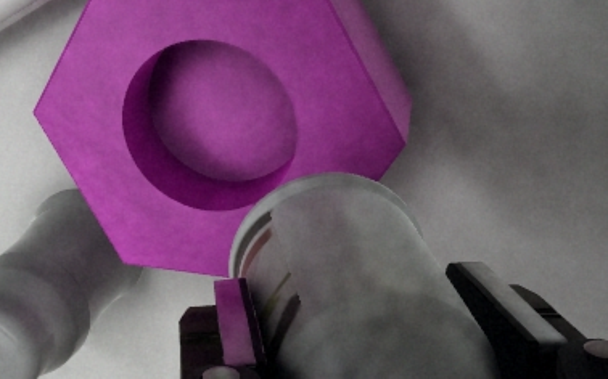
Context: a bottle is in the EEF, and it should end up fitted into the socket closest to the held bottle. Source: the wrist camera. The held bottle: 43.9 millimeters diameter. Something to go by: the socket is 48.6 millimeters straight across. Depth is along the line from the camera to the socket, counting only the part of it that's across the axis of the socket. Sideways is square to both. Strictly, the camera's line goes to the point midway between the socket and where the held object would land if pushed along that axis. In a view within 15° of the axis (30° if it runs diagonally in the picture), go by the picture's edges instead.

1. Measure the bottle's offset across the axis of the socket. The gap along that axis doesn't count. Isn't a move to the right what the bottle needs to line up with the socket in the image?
No
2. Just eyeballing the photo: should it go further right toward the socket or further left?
It should go further left.
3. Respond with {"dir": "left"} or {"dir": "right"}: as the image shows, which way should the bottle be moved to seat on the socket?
{"dir": "left"}
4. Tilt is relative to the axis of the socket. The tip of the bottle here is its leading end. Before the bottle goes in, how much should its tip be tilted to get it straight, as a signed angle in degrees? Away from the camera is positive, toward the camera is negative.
-10°
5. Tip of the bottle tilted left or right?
Left
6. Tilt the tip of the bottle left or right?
Right
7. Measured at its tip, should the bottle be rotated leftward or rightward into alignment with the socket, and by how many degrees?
Rightward, 16°
